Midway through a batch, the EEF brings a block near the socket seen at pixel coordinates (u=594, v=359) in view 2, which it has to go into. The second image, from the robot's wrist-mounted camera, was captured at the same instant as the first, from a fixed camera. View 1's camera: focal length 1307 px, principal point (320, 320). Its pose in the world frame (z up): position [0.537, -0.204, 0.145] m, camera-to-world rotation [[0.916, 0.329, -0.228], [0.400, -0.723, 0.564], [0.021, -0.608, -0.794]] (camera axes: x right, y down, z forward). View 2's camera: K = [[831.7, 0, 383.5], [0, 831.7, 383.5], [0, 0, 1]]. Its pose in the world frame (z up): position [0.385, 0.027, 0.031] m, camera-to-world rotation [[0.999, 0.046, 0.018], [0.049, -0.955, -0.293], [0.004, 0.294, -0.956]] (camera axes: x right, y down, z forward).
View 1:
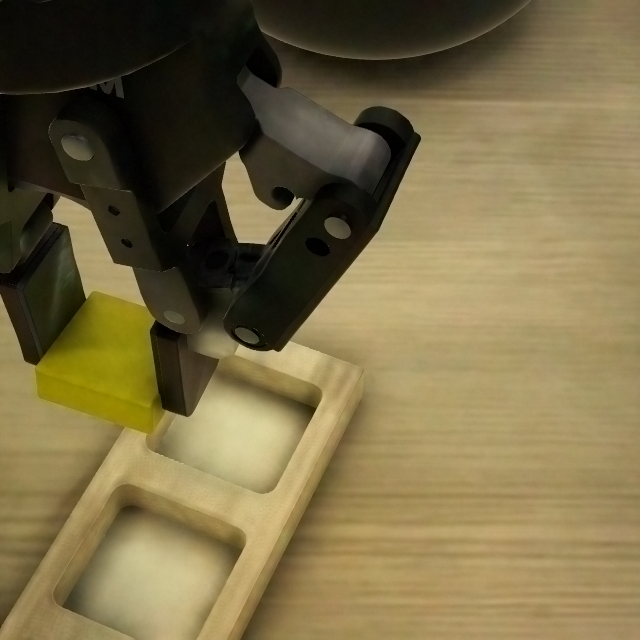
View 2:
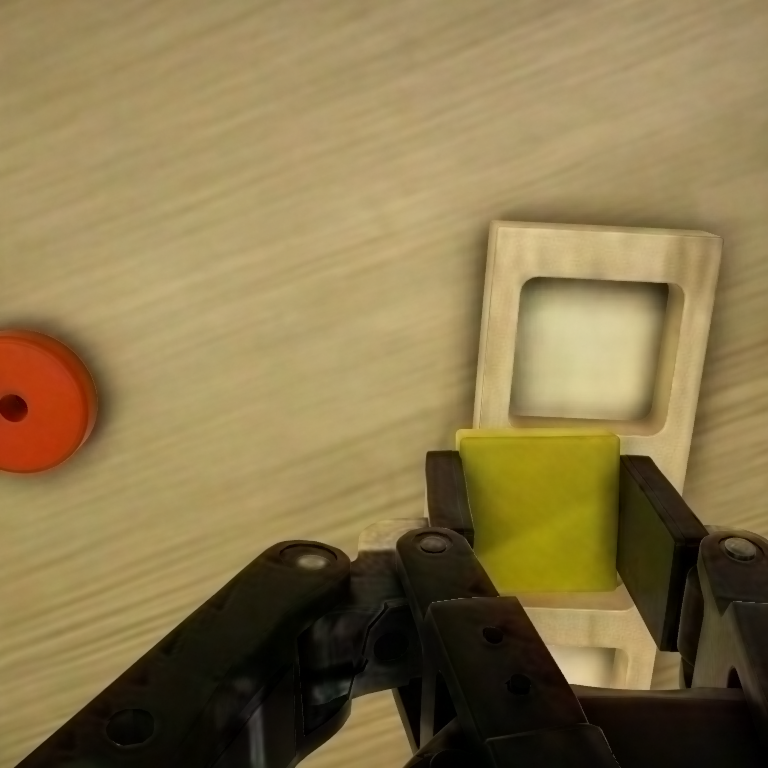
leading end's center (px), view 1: (121, 375)
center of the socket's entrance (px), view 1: (235, 417)
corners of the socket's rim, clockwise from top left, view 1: (203, 343), (327, 389), (269, 498), (139, 446)
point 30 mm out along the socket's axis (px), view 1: (231, 355)
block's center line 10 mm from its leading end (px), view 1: (120, 347)
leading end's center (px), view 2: (530, 502)
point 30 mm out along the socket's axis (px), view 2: (629, 396)
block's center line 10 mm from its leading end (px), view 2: (539, 515)
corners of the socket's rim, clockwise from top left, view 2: (521, 276), (687, 284), (663, 437), (506, 430)
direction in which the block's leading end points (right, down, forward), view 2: [-0.01, -0.12, 0.99]
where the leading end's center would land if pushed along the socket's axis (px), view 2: (504, 438)
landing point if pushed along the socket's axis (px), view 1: (135, 452)
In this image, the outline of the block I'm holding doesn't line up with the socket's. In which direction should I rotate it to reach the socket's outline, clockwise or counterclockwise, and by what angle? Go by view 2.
Clockwise, 3.5°.
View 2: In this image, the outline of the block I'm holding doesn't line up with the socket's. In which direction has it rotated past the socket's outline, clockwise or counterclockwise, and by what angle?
Counterclockwise, 3.5°.
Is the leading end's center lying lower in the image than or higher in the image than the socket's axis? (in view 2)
lower
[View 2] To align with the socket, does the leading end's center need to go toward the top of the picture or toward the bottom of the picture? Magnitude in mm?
up, 20.9 mm
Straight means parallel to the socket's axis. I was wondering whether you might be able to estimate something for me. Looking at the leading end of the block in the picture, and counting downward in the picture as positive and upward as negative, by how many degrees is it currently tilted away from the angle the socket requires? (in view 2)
+10.1°
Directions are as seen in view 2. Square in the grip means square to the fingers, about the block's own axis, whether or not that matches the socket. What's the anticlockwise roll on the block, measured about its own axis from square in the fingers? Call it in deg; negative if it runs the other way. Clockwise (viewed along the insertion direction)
1.6
